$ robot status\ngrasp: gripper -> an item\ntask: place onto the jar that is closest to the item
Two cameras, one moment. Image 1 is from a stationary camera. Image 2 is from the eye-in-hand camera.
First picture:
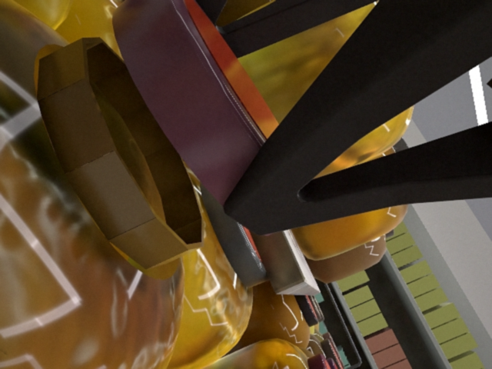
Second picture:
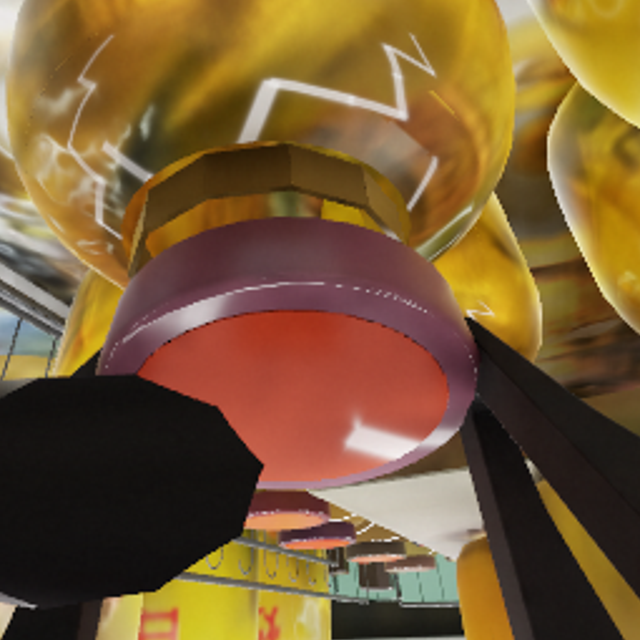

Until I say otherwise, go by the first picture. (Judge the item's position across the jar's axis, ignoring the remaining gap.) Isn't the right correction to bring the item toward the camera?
Yes
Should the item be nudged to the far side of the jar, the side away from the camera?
No
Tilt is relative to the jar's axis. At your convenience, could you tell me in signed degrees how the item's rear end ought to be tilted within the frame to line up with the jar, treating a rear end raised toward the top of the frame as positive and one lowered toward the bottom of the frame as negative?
-8°
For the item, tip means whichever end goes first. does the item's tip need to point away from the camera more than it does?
no
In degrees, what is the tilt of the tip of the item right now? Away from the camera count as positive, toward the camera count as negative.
+8°
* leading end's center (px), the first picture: [206, 122]
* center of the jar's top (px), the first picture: [153, 144]
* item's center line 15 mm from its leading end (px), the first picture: [250, 92]
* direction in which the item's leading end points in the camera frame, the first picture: [-0.83, 0.51, 0.22]
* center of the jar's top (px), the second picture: [269, 281]
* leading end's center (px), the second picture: [286, 349]
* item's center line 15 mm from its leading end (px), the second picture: [288, 413]
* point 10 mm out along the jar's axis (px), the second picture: [271, 320]
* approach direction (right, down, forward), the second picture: [-0.03, -0.79, 0.61]
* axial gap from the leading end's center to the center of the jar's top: 15.2 mm
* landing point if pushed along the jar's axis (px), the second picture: [282, 288]
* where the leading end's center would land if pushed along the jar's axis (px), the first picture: [158, 146]
